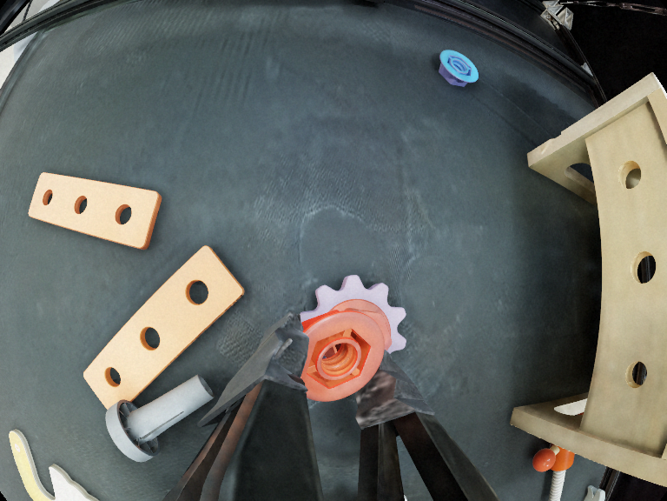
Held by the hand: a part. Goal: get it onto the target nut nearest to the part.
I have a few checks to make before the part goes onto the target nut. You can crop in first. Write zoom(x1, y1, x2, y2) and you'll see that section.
zoom(150, 190, 400, 440)
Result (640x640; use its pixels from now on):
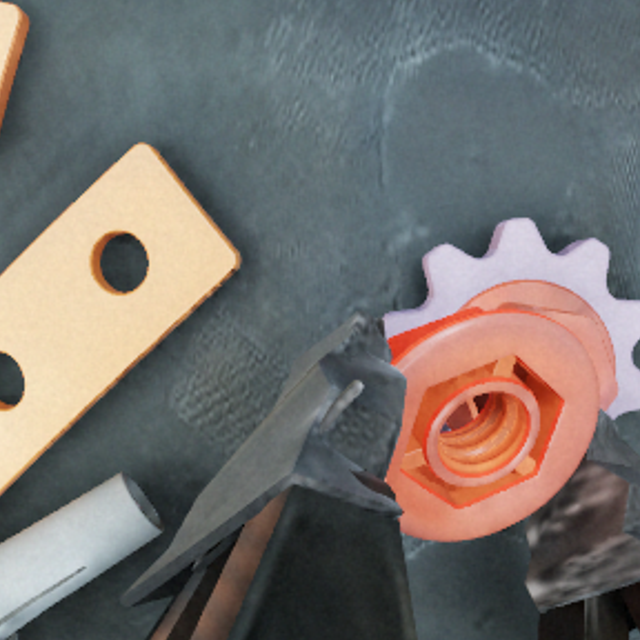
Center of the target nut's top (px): (543, 383)
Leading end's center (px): (448, 393)
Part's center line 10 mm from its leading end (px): (478, 427)
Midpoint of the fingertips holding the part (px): (479, 367)
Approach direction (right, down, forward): [-0.16, 0.16, 0.97]
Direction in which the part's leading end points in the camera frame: [-0.40, -0.18, 0.90]
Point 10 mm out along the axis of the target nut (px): (560, 392)
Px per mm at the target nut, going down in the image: 5.8
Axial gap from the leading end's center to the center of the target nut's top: 15.4 mm
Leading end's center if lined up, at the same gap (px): (570, 398)
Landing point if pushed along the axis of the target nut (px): (436, 377)
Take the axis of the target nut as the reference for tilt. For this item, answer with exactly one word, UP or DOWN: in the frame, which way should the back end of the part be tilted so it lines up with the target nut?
UP
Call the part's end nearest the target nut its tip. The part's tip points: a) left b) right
a
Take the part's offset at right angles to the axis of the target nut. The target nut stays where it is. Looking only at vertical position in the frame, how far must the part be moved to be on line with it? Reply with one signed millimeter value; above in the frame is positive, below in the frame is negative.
-1.5 mm
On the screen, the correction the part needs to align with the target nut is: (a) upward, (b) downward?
(b) downward
